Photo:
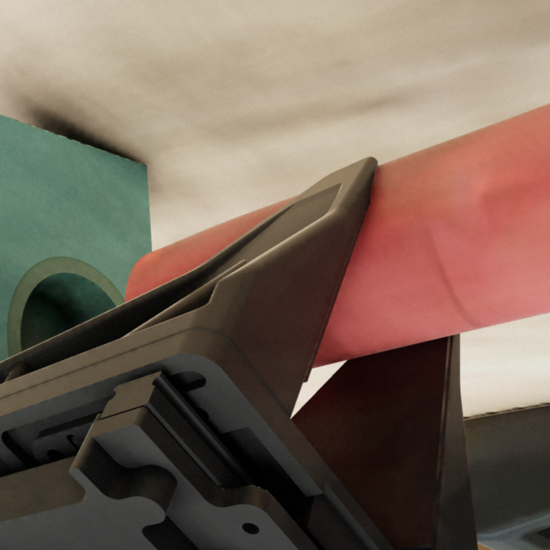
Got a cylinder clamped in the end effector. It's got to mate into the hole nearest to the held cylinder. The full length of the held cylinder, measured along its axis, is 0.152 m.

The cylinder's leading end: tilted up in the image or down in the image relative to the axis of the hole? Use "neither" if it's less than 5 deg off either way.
neither

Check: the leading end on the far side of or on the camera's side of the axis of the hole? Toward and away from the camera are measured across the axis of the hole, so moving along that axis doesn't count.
far side

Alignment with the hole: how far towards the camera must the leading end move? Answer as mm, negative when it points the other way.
+2

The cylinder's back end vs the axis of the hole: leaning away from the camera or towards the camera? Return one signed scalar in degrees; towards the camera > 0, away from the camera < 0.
-3

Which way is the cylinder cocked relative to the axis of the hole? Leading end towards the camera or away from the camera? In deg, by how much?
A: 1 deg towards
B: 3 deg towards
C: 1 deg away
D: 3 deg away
B

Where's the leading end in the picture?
[172, 324]

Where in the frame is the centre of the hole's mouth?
[79, 349]

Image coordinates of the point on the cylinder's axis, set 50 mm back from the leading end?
[341, 273]

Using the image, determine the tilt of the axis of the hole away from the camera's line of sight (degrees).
44 deg

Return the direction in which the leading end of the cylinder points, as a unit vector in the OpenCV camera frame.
[-0.77, 0.22, 0.60]

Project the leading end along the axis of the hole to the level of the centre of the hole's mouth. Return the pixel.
[83, 347]
